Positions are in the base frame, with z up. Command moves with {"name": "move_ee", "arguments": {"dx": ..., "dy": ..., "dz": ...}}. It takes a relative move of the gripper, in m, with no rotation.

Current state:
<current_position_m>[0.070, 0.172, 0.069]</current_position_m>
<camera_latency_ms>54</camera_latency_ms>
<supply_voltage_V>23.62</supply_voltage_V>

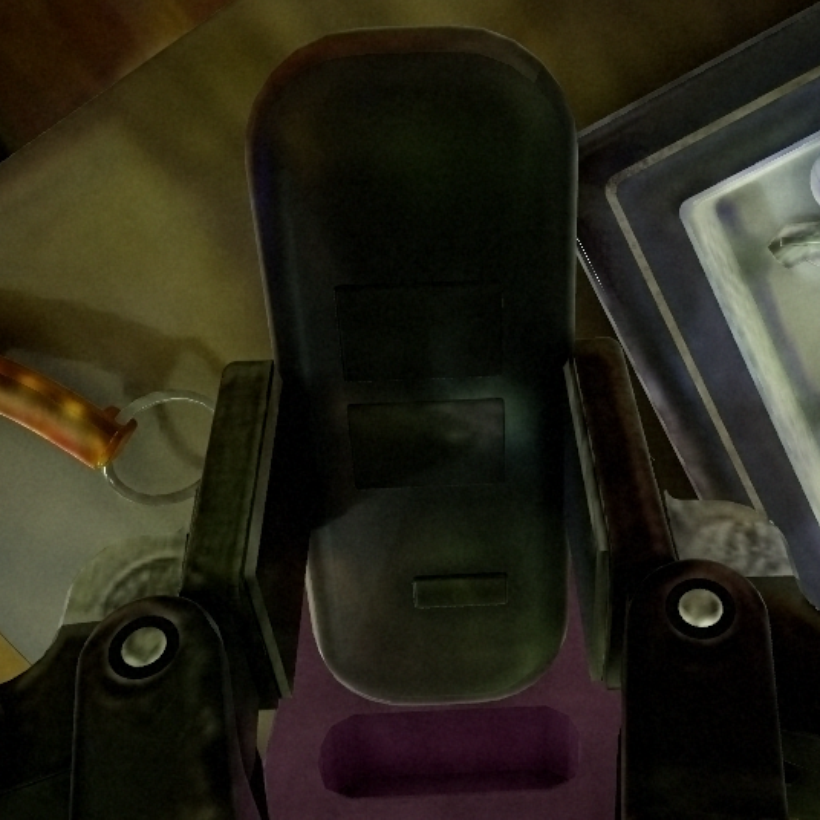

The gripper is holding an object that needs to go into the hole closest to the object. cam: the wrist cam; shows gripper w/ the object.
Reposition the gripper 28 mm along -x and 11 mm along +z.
{"name": "move_ee", "arguments": {"dx": -0.028, "dy": 0.000, "dz": 0.011}}
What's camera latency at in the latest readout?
54 ms
